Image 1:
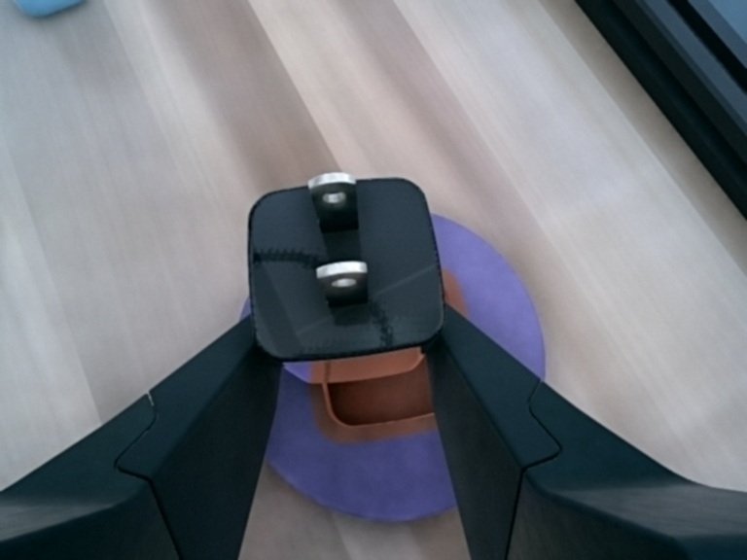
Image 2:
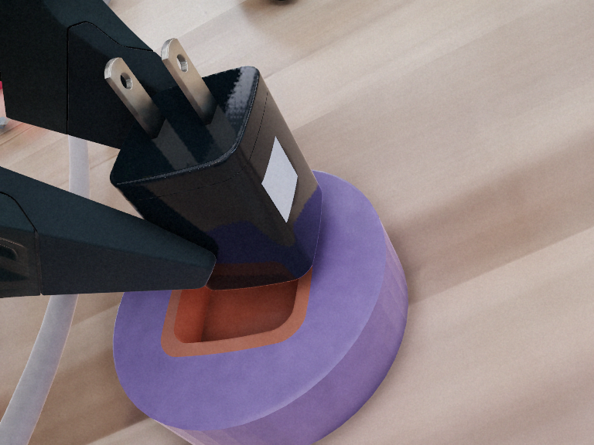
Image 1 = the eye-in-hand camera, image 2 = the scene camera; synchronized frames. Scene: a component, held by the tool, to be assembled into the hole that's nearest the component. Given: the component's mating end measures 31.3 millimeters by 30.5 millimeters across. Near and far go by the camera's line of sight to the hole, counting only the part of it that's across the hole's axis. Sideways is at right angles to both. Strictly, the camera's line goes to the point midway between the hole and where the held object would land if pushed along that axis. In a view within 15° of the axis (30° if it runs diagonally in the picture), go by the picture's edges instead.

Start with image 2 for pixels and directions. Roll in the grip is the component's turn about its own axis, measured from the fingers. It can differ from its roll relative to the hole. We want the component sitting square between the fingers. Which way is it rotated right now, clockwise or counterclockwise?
Right now it's rotated counterclockwise, by 5°.
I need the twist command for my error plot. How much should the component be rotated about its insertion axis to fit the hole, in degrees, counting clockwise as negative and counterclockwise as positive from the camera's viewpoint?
2°
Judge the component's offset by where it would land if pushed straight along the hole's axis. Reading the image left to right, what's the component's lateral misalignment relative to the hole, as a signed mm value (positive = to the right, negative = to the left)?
+11 mm
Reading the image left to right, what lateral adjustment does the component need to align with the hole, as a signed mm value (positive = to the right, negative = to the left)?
-11 mm
